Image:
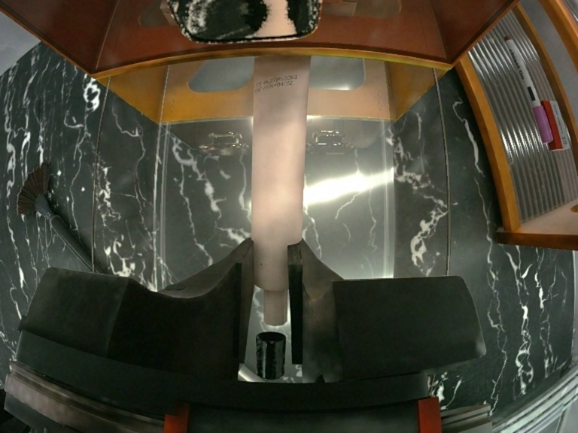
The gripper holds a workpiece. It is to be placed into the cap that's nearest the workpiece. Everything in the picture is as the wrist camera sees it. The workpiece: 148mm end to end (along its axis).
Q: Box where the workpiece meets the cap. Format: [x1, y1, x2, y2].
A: [210, 240, 340, 370]
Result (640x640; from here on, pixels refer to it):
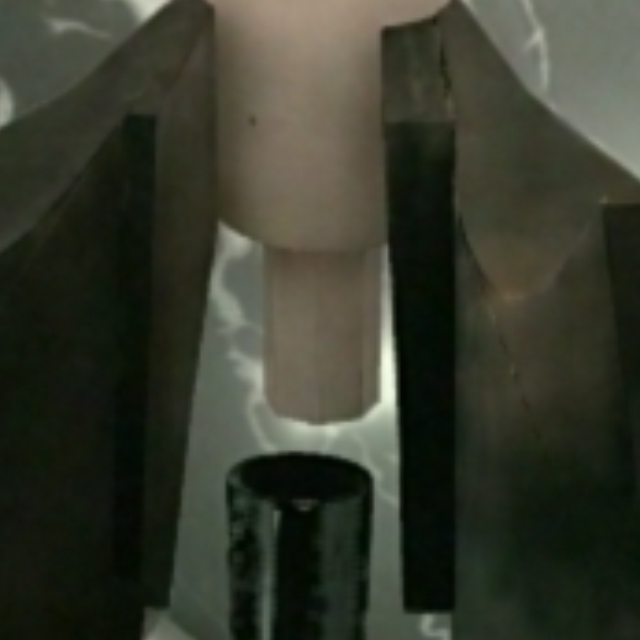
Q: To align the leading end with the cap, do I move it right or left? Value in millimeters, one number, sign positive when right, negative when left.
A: -2.3
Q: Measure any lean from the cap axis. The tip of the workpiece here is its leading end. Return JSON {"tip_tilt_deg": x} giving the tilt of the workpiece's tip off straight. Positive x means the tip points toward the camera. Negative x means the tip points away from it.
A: {"tip_tilt_deg": -9}
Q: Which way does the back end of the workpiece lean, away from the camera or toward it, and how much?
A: Toward the camera, 9 degrees.
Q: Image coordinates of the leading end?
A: (321, 399)
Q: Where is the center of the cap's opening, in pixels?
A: (300, 476)
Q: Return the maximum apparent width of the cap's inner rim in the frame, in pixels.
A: 124
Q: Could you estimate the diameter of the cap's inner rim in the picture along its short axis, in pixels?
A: 45
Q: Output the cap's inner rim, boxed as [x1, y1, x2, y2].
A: [238, 454, 362, 500]
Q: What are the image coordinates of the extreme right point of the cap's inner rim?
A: (363, 478)
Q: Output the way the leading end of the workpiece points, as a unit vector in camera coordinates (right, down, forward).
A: [-0.02, 0.99, 0.11]
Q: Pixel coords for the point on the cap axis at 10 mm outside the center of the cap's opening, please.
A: (301, 397)
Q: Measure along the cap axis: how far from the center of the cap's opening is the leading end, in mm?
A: 10.6 mm
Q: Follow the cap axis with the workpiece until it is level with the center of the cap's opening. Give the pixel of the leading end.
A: (319, 483)
